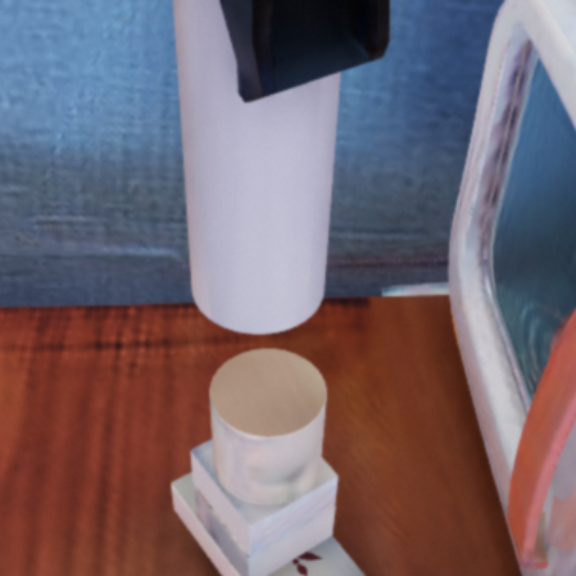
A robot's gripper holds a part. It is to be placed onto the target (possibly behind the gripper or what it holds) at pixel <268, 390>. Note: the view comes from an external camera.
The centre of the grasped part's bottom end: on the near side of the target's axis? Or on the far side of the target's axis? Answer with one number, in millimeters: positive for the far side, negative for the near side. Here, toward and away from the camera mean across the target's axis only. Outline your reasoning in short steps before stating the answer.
Lower end at [258, 288], target at [268, 390]
Gap along the axis ≈ 33.4 mm
Pushed straight on, it lands at [258, 384]
Its miss has a component of 6.5 px to the far side
Scale that way ≈ 3.02 px/mm
Offset = 6.5 / 3.02 = 2.2 mm
Final answer: +2.2
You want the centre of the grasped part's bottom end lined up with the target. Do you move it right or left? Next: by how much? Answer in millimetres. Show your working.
Lower end at [258, 288], target at [268, 390]
Gap along the axis ≈ 33.4 mm
Pushed straight on, it lands at [258, 384]
Its miss has a component of 10.3 px left
Scale that way ≈ 3.97 px/mm
Offset = 10.3 / 3.97 = 2.6 mm
Final answer: Right, 2.6 mm
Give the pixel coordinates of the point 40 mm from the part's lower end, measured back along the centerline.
[259, 136]
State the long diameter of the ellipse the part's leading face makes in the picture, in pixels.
132 px
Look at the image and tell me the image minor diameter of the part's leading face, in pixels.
89 px
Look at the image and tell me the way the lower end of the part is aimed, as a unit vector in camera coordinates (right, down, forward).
[-0.06, 0.67, 0.74]
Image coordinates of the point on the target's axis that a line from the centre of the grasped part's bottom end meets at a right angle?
[269, 295]
